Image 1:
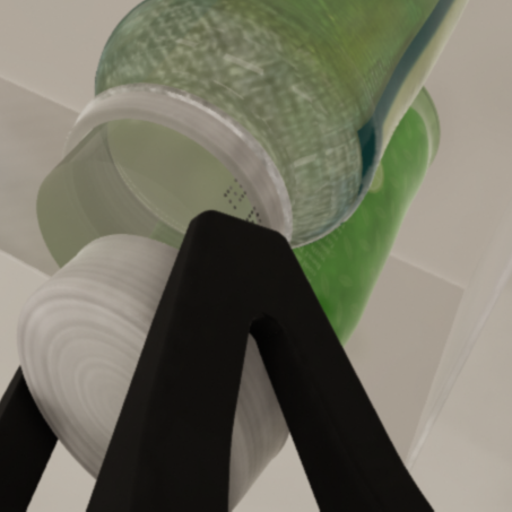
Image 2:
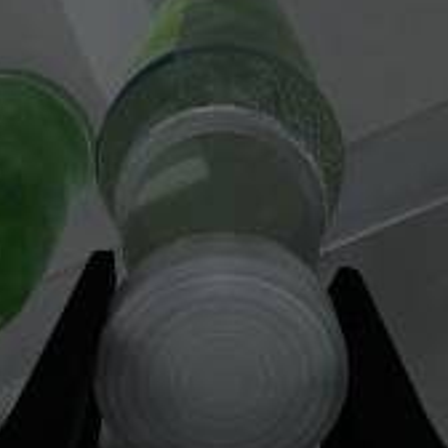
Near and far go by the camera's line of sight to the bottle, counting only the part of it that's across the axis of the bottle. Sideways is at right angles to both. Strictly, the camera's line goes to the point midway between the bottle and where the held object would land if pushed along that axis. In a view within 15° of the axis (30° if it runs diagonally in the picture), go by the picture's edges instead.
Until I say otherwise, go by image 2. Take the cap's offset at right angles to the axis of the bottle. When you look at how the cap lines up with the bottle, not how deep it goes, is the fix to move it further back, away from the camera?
No

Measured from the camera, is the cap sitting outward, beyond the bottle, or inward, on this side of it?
Outward

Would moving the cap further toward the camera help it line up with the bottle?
Yes

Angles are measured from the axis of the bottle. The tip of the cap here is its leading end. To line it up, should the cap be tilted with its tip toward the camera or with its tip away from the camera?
Tilt it 9° with its tip toward the camera.

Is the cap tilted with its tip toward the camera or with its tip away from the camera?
It's tilted 9° with its tip away from the camera.
